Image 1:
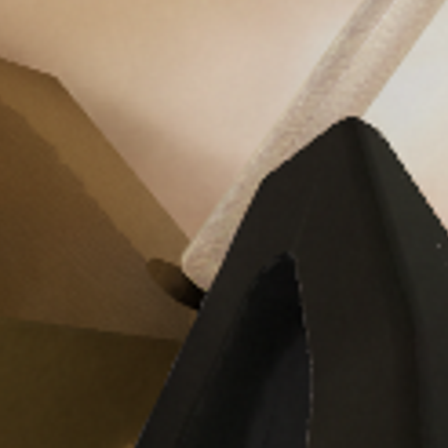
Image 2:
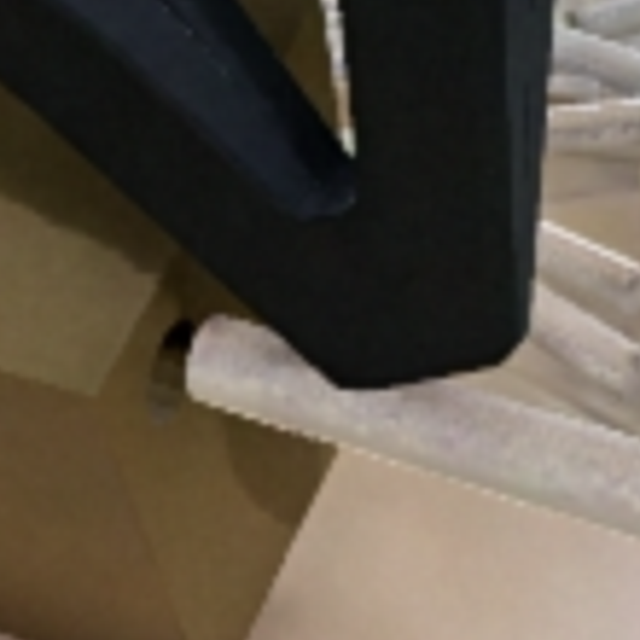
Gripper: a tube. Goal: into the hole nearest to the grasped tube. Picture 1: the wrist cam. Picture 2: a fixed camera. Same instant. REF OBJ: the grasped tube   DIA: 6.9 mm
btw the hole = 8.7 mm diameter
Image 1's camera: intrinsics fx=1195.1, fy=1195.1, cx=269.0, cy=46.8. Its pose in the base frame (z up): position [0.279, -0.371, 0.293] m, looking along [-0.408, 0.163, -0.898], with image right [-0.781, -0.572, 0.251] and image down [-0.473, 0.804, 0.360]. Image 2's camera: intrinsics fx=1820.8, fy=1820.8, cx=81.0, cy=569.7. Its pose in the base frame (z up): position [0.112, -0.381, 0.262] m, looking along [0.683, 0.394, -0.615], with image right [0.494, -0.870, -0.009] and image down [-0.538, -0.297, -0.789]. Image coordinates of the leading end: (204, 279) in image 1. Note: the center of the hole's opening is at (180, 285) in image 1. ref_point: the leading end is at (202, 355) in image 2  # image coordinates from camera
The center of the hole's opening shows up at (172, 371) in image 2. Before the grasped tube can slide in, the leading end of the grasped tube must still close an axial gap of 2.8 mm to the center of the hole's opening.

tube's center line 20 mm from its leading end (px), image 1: (315, 124)
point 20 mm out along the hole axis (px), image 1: (289, 135)
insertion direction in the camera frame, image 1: [-0.57, 0.80, 0.16]
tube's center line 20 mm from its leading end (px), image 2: (445, 430)
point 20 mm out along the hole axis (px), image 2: (409, 439)
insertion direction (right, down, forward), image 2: [-0.87, -0.30, 0.39]
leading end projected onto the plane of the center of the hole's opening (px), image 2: (170, 346)
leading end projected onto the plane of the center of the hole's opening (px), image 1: (189, 300)
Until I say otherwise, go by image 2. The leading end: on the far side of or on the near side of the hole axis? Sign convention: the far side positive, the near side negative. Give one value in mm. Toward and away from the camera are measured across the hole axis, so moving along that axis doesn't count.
-1.9
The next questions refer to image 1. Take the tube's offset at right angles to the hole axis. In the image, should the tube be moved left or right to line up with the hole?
Left
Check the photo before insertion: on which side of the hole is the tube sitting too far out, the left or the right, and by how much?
The right, 1.7 mm
